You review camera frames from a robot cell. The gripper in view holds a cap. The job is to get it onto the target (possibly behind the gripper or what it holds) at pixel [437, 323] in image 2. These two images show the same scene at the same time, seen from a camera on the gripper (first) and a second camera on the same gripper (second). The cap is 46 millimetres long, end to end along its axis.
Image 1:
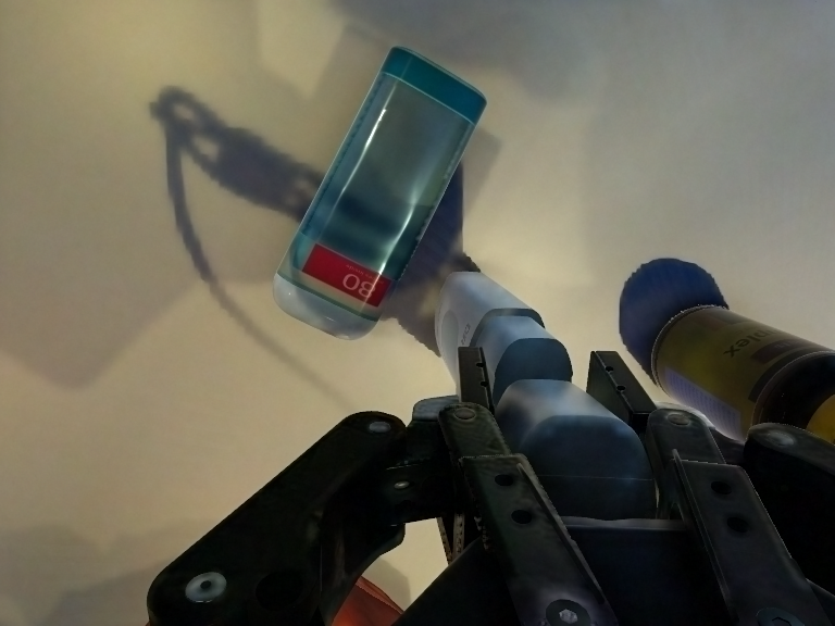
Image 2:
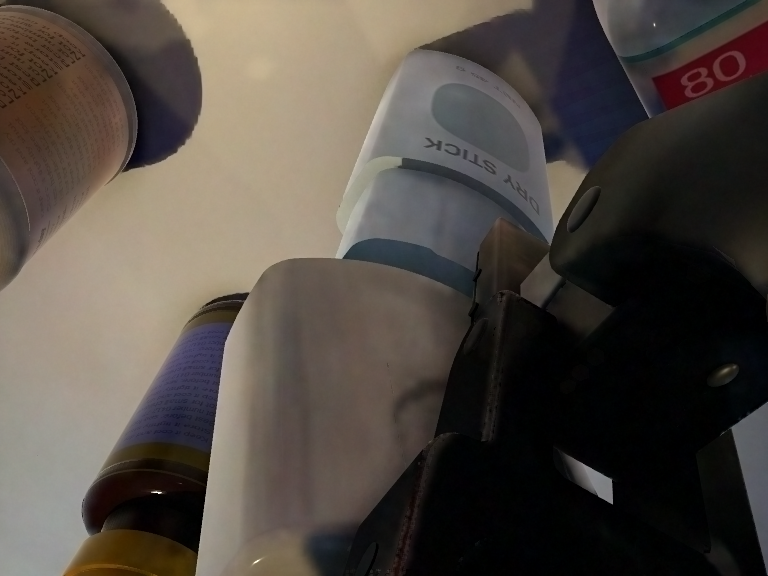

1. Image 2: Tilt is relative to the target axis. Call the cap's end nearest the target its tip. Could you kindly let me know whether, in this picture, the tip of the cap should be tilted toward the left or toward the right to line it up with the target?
The tip should be tilted toward the right.
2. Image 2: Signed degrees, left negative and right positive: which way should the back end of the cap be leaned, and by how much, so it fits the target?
-13°
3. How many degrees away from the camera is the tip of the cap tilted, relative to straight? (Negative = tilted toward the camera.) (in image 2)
4°
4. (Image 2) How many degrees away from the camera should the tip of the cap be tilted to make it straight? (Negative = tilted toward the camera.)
-4°
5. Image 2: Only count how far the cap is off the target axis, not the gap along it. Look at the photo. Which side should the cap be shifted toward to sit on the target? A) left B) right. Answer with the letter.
B
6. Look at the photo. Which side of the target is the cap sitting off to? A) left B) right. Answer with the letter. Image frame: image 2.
A
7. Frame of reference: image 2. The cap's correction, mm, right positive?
6.8 mm
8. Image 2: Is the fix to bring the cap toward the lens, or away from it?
Away from the lens, 6.7 mm.
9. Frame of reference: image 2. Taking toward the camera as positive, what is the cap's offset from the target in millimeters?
6.7 mm
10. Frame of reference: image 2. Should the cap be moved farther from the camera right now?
Yes
